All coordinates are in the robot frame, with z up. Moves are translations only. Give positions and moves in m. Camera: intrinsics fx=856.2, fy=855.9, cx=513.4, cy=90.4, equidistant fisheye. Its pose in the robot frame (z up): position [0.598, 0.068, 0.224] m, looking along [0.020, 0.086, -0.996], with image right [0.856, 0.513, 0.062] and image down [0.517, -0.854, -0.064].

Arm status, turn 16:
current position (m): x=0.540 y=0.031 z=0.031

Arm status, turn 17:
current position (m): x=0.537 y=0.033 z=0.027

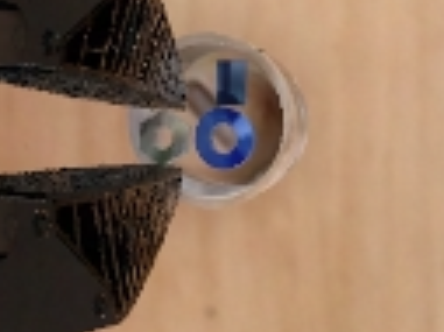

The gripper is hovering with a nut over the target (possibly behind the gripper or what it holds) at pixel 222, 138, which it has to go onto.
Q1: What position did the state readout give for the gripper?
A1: x=0.537 y=0.033 z=0.027
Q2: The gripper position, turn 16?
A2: x=0.540 y=0.031 z=0.031
